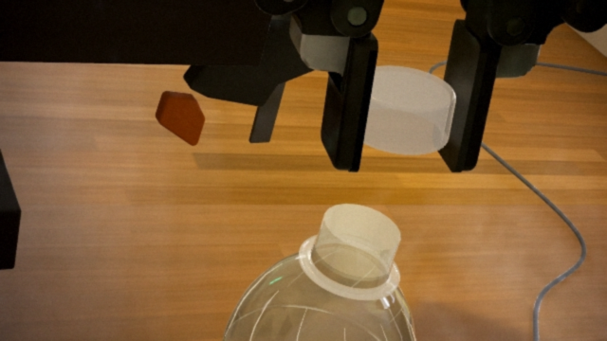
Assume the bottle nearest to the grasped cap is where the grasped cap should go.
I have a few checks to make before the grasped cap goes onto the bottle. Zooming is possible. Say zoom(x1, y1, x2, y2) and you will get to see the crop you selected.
zoom(240, 0, 520, 280)
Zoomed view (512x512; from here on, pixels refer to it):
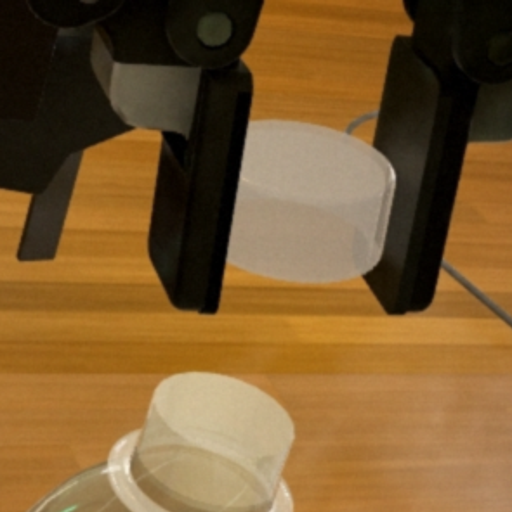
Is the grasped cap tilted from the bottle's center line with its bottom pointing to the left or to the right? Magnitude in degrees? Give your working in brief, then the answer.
Bottom at [287, 236]
10 mm back along its center line: [298, 178]
If it were straight, that would be at [306, 180]
The difference has a component of 8.1 px to the left
At about 6.68 px/mm, that's 8.1 / 6.68 = 1.2 mm
Its rear end leans asin(1.2 / 10) = 7° that way, so its bottom points to the right
So: Right, 7°
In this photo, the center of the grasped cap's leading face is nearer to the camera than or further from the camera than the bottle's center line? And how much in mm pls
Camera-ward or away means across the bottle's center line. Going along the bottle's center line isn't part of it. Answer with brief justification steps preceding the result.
Bottom at [287, 236], bottle at [224, 413]
Gap along the axis ≈ 34.7 mm
Pushed straight on, it lands at [225, 419]
Its miss has a component of 5.6 px nearer to the camera
Scale that way ≈ 3.21 px/mm
Offset = 5.6 / 3.21 = 1.7 mm
So: Nearer, 1.7 mm
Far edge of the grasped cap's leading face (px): [300, 197]
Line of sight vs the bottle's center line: 59°
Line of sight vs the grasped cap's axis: 63°
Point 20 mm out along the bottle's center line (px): [259, 311]
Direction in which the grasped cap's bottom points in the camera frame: [-0.12, 0.86, 0.50]
